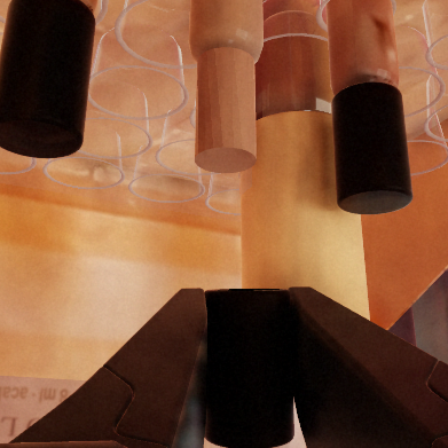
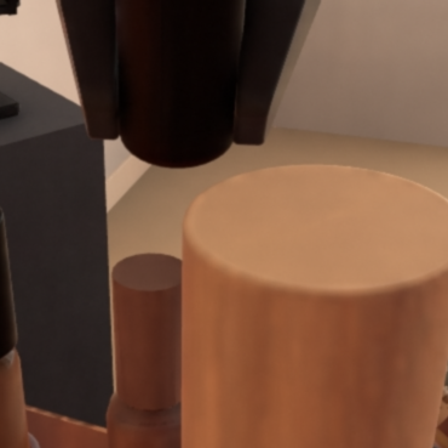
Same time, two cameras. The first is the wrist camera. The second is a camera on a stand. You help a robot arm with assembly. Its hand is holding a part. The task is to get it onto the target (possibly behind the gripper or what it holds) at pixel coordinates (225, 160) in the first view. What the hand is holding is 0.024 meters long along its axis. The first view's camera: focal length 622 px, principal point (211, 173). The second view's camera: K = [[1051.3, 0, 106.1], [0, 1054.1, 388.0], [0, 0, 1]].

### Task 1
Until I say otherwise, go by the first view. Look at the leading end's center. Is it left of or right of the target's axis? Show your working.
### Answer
Leading end at (246, 289), target at (225, 160)
Gap along the axis ≈ 22.0 mm
Pushed straight on, it lands at (245, 170)
Its miss has a component of 20.2 px right
Scale that way ≈ 5.55 px/mm
Offset = 20.2 / 5.55 = 3.6 mm
Final answer: Right

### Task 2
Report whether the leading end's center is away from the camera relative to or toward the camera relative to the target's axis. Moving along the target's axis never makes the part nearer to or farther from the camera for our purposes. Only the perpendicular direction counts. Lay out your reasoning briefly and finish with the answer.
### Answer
The first view: leading end at (246, 289), target at (225, 160)
The second view: leading end at (177, 134), target at (150, 271)
Let g be the gap along the axis, d the offset away from the first view's camera, and s the offset to the right in the first view
s ≈ 3.6 mm
In the first view it looks 21.8 mm out along the axis: 0.91 g + 0.42 d - 0.01 s = 21.8
In the second view it looks 17.1 mm out along the axis: 0.87 g - 0.49 d = 17.1
Solving: g = 22.0 mm, d = 4.2 mm
Final answer: Away

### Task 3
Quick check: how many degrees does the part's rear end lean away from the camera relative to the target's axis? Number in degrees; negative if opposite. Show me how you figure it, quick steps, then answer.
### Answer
If it were straight, the part would be seen about 77° from end-on
It's seen about 91° from end-on
Its rear end leans 91 - 77 = 14° away from the camera, so its leading end points toward the camera
Final answer: 14

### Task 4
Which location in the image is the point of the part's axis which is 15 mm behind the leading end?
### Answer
(248, 381)

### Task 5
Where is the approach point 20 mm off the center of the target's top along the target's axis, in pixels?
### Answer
(224, 271)

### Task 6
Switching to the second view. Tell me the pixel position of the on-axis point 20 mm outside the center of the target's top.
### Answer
(148, 136)

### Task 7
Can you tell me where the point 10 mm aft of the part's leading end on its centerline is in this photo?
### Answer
(179, 64)

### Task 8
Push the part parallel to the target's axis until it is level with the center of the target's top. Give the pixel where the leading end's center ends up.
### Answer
(176, 286)
